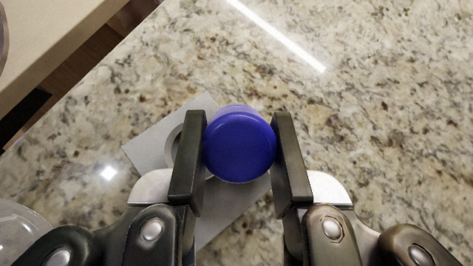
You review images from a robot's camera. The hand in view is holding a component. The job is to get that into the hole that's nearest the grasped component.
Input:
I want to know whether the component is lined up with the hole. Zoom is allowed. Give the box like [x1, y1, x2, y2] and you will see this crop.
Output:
[110, 0, 340, 230]
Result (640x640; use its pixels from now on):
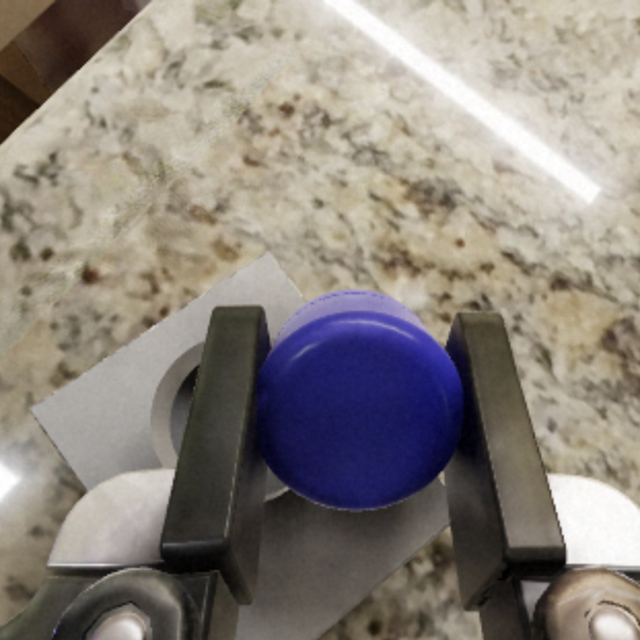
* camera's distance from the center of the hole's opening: 9.3 cm
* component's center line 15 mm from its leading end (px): (357, 405)
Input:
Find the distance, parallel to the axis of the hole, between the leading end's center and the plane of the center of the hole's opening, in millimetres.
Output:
Hard to tell from nearly end-on: probably 0 to 11 mm. A side view would help.
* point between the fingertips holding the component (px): (355, 349)
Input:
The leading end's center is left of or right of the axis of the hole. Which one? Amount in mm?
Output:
20.6 mm right
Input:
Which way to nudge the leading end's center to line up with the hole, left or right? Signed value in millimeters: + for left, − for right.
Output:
+20.6
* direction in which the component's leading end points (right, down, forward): [-0.04, -0.32, 0.95]
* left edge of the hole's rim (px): (150, 416)
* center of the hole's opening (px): (240, 417)
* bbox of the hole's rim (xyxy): [150, 332, 326, 505]
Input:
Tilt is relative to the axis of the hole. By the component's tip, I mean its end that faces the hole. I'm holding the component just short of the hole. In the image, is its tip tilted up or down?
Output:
Up
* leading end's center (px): (353, 372)
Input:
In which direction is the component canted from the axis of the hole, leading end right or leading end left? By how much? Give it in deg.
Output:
3° right
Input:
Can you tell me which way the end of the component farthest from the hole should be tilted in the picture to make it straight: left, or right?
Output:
Right
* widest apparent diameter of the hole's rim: 178 px
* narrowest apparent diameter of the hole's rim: 171 px
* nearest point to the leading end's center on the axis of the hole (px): (234, 414)
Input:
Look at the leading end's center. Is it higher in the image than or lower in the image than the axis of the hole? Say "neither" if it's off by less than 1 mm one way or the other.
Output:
higher
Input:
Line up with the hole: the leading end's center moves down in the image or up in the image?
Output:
down
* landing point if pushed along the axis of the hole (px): (348, 378)
